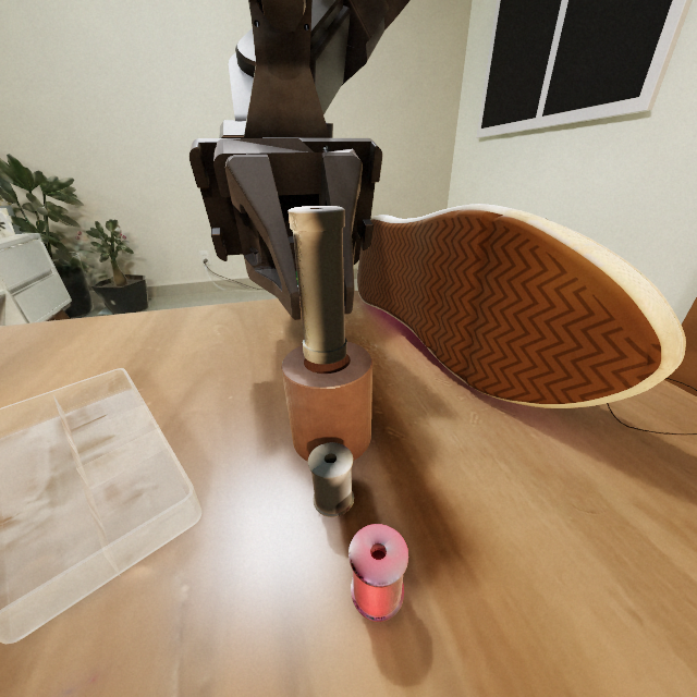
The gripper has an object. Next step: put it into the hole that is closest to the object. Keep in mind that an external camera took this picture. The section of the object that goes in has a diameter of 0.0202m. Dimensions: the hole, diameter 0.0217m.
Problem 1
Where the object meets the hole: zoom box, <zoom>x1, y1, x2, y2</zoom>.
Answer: <zoom>250, 170, 480, 400</zoom>
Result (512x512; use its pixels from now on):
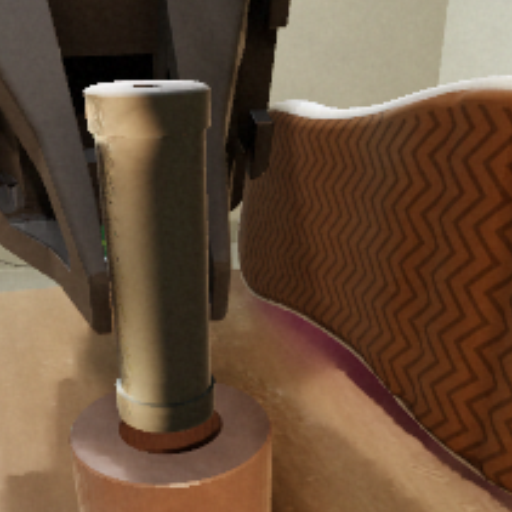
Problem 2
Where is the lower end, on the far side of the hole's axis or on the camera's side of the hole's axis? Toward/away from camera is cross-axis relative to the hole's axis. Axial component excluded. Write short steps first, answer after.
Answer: Lower end at (167, 409), hole at (170, 425)
Gap along the axis ≈ 2.8 mm
Pushed straight in, it lands at (168, 421)
Its miss has a component of 4.1 px away from the camera
Scale that way ≈ 2.49 px/mm
Offset = 4.1 / 2.49 = 1.6 mm
So: far side
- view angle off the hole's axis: 58°
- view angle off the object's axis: 60°
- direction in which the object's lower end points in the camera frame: [0.02, 0.87, 0.50]
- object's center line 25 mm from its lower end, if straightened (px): (159, 297)
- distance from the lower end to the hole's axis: 1.7 mm
